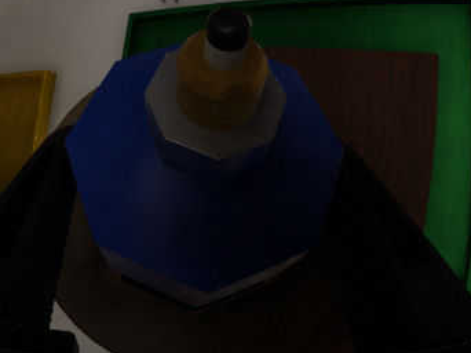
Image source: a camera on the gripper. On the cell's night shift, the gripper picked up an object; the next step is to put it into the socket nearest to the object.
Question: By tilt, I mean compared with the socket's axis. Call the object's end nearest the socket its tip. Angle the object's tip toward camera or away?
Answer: away

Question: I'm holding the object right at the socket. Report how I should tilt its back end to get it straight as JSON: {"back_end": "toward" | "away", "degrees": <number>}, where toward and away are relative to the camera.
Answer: {"back_end": "toward", "degrees": 4}
